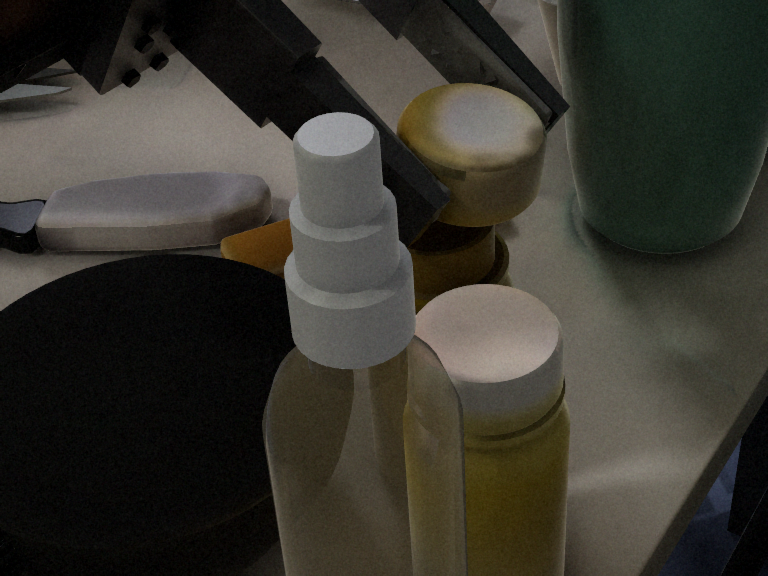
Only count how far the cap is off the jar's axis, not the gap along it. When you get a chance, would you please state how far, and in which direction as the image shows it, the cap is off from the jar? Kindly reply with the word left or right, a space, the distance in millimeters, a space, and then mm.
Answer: right 7.0 mm
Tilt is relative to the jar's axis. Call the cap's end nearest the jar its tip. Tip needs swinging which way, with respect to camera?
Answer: Toward the camera.
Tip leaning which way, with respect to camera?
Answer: Away from the camera.
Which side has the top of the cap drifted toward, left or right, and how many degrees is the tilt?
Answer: Right, 6.9°
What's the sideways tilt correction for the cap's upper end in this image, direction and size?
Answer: Left, 6.9°
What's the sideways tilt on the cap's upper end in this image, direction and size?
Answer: Right, 6.9°
